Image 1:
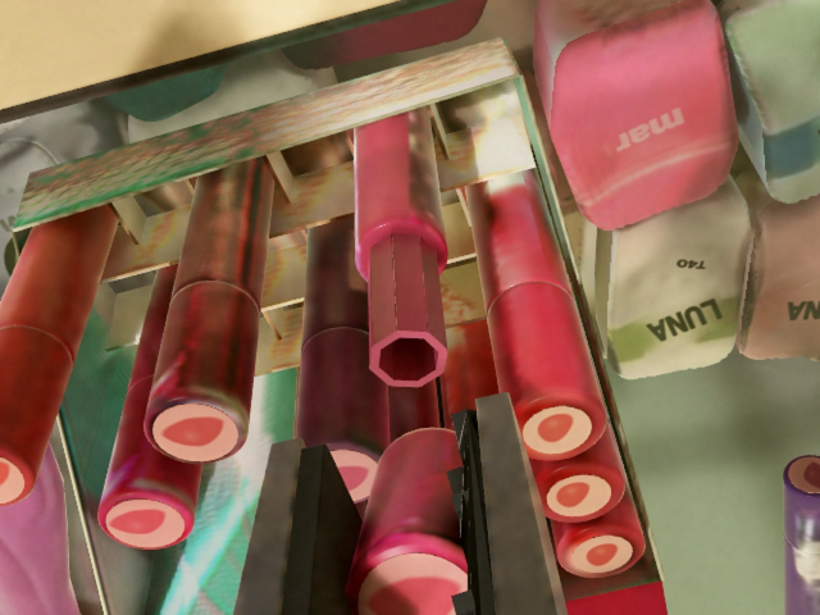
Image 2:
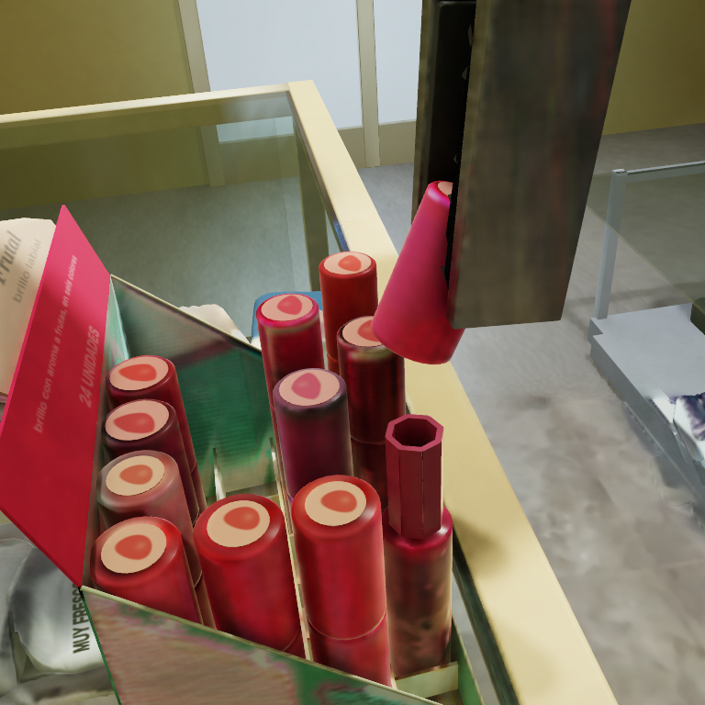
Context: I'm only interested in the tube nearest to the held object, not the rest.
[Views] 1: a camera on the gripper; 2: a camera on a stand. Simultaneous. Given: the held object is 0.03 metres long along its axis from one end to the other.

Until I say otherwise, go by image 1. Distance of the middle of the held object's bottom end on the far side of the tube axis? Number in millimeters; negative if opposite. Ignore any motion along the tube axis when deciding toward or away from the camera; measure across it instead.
0.4

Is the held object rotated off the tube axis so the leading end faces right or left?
right

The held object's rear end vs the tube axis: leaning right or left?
left

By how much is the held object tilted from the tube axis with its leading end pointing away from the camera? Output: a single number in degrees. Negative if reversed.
23

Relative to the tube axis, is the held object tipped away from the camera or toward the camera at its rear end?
toward
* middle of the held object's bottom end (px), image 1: (435, 481)
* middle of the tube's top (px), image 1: (408, 359)
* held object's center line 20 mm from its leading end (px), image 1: (425, 558)
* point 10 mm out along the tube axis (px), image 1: (411, 404)
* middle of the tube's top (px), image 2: (414, 431)
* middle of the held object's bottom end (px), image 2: (410, 341)
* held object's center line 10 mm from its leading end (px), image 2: (430, 297)
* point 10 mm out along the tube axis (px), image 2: (413, 394)
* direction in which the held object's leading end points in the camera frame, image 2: [-0.34, 0.83, 0.45]
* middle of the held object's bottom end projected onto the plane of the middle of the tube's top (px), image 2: (413, 439)
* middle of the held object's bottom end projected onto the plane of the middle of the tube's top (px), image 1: (424, 360)
